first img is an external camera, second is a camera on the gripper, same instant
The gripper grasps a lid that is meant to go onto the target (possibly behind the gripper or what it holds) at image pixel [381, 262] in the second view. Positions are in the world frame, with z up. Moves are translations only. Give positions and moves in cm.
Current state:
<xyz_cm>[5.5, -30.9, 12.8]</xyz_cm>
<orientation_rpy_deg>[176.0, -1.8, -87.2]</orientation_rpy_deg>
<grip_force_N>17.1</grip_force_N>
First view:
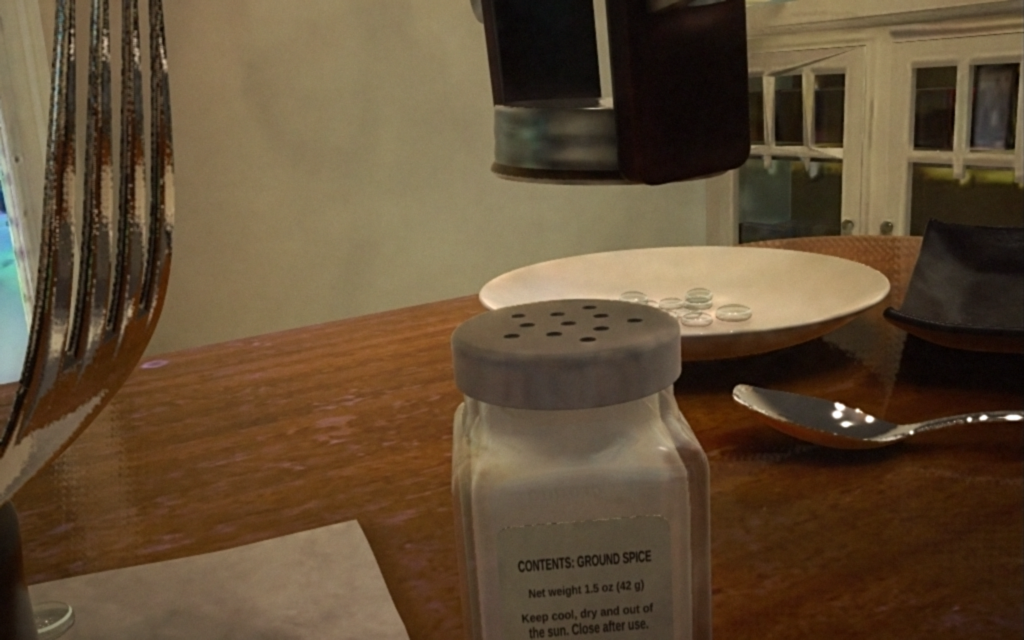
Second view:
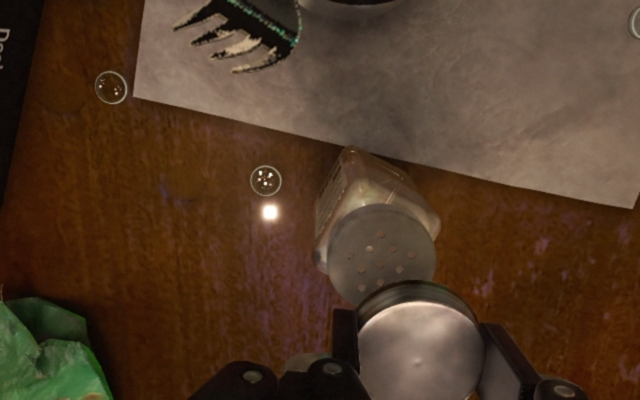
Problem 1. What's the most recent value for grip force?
17.1 N
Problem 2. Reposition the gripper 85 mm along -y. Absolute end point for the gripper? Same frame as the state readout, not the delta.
[5.5, -39.4, 12.8]
